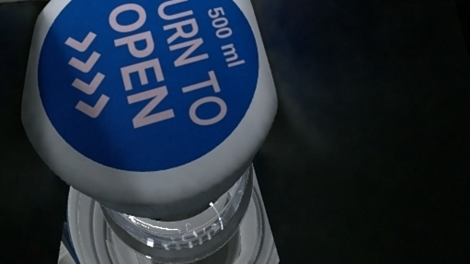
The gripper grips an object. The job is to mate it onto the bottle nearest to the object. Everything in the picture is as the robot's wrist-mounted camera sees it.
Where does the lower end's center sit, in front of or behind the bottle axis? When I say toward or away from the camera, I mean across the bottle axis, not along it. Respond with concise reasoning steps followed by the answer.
Lower end at (158, 101), bottle at (170, 148)
Gap along the axis ≈ 10.2 mm
Pushed straight on, it lands at (163, 122)
Its miss has a component of 26.7 px away from the viewer
Scale that way ≈ 5.92 px/mm
Offset = 26.7 / 5.92 = 4.5 mm
Answer: Behind
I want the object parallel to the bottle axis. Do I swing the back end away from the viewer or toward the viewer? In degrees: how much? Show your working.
If it were straight, the object would be seen about 21° from end-on
It's seen about 18° from end-on
Its back end leans 21 - 18 = 3° toward the viewer, so its lower end points away from the viewer
Answer: Away, 3°
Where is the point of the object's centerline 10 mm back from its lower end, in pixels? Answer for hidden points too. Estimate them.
(153, 77)
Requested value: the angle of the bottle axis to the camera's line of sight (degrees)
14°
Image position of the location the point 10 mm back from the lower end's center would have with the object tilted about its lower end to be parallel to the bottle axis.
(152, 74)
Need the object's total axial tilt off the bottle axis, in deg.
3°
